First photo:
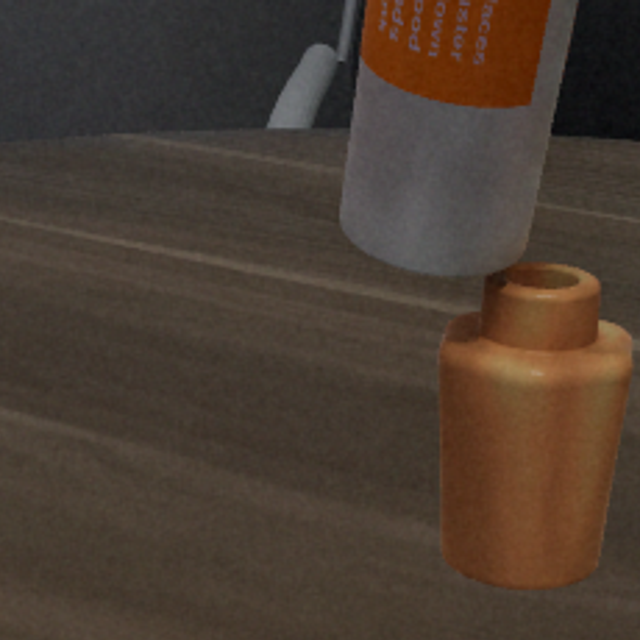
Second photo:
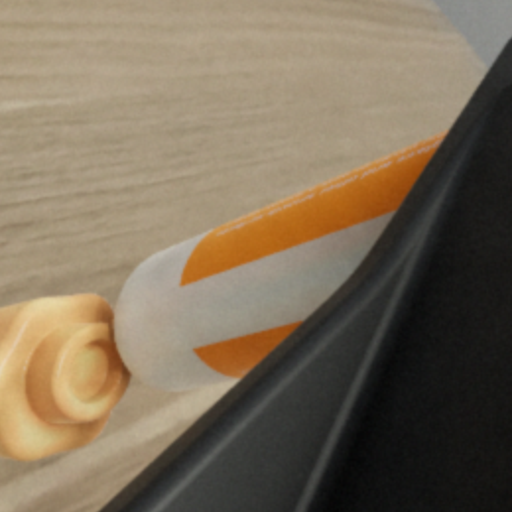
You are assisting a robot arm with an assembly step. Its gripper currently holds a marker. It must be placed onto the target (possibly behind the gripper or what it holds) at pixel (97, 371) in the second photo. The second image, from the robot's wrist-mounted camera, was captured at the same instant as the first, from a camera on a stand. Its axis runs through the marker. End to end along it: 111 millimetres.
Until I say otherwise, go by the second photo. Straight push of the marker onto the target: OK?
No. Swing the marker's back end 5° down in the image and 12° away from the camera, pivoting on its leading end. Move the marker 5.6 mm down in the image and 8.8 mm towards the camera. Then slide it straight on.
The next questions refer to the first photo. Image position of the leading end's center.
(432, 230)
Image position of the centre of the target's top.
(542, 276)
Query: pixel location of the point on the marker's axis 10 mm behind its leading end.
(450, 131)
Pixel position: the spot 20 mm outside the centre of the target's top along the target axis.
(560, 57)
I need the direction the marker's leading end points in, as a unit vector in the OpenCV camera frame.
[-0.14, 0.79, 0.60]
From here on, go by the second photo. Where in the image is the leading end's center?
(179, 317)
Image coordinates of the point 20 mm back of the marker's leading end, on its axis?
(265, 290)
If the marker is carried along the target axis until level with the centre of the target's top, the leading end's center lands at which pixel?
(161, 318)
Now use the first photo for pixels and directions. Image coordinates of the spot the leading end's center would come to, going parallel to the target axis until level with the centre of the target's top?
(431, 266)
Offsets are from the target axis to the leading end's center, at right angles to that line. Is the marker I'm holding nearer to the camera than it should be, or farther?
It's farther than it should be.
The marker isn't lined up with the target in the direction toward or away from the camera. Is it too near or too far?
Too far
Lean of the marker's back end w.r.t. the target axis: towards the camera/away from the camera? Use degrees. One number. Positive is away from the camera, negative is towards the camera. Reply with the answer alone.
-12
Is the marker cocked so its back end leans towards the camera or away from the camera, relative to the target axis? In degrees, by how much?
12° towards
